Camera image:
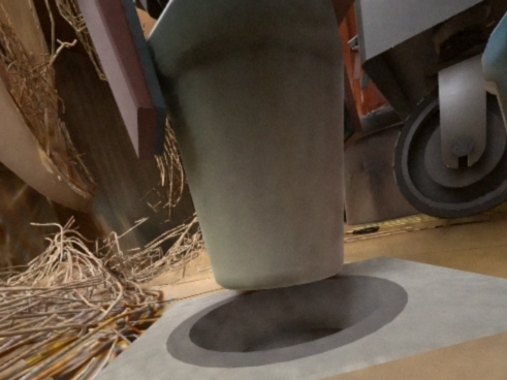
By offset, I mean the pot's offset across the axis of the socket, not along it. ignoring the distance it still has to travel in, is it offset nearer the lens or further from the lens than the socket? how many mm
further from the lens, 26.6 mm
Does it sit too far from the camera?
Yes.
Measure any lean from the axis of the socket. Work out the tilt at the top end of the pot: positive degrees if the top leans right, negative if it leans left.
+4°
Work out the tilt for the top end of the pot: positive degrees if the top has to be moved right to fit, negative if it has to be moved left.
-4°
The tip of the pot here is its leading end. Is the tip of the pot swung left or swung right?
It's swung left.
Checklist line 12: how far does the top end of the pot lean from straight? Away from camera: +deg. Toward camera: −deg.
3°
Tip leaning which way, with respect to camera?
Toward the camera.
